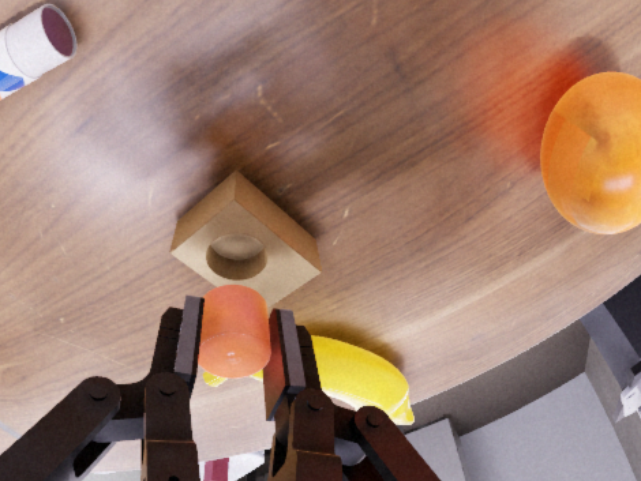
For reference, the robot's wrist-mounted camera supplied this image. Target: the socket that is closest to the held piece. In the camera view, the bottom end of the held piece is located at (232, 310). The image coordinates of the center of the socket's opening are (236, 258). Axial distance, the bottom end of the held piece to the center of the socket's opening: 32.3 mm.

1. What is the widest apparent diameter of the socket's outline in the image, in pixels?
62

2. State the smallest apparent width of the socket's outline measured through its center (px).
46

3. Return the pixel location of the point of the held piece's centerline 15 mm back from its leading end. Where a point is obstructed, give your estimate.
(232, 337)

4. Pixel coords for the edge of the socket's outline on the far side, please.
(235, 280)

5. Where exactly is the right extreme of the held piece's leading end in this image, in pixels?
(267, 311)

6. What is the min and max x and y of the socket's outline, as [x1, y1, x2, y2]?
[205, 233, 267, 280]

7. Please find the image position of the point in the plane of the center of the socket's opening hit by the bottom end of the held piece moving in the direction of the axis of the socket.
(235, 258)

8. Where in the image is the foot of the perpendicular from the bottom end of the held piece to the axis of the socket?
(234, 310)

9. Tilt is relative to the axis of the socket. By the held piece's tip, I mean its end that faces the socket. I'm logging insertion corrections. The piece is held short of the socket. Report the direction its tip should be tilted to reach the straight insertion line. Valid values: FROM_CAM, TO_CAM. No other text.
TO_CAM

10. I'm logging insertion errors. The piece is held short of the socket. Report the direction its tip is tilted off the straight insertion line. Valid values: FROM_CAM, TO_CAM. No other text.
FROM_CAM

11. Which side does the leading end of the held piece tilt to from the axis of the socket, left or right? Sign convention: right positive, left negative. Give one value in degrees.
-2
